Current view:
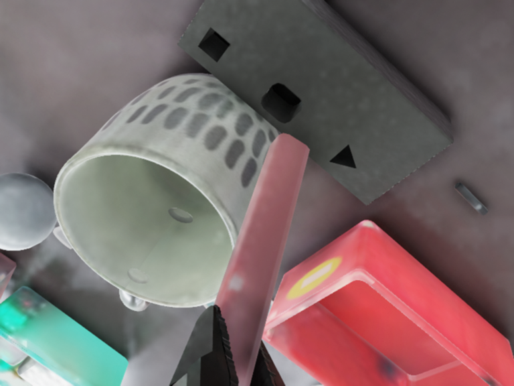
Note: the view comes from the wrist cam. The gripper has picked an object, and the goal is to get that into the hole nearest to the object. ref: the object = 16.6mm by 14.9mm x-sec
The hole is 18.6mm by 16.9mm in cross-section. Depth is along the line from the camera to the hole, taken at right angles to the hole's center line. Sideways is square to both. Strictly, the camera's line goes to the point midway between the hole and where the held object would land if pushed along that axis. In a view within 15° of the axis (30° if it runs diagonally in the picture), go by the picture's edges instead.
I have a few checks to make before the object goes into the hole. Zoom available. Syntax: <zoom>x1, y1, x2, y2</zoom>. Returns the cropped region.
<zoom>190, 40, 420, 270</zoom>
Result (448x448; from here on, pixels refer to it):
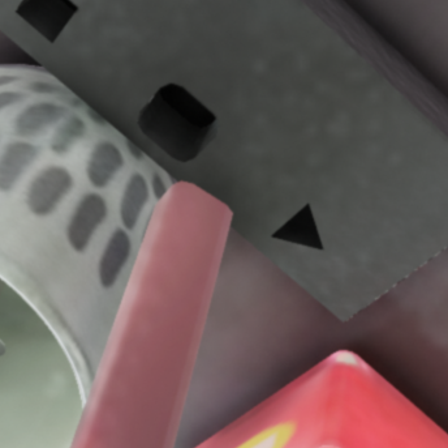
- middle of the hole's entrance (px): [177, 123]
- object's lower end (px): [192, 213]
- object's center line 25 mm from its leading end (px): [170, 286]
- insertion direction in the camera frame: [0.27, -0.56, 0.78]
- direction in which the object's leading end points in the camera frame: [0.24, -0.70, 0.67]
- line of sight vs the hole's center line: 27°
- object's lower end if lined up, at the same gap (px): [150, 171]
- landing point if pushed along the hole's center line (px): [215, 162]
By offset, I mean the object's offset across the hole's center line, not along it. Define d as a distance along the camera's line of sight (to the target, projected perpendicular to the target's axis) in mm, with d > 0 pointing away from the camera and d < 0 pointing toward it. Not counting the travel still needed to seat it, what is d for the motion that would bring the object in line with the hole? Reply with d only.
-5
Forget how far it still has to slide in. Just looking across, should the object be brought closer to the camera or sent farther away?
closer
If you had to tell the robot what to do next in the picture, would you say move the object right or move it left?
I'd say move it left.
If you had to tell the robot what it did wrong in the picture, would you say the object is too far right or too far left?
I'd say it's too far right.
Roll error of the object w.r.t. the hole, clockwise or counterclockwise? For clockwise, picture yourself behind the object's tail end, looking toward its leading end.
counterclockwise
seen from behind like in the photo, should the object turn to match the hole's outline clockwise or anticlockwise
clockwise
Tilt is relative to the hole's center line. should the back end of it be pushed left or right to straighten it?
left
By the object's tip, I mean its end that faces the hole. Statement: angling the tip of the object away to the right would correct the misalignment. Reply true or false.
true
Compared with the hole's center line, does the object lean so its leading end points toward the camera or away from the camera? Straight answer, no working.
toward
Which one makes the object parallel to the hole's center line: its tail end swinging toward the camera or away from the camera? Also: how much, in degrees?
toward, 9°
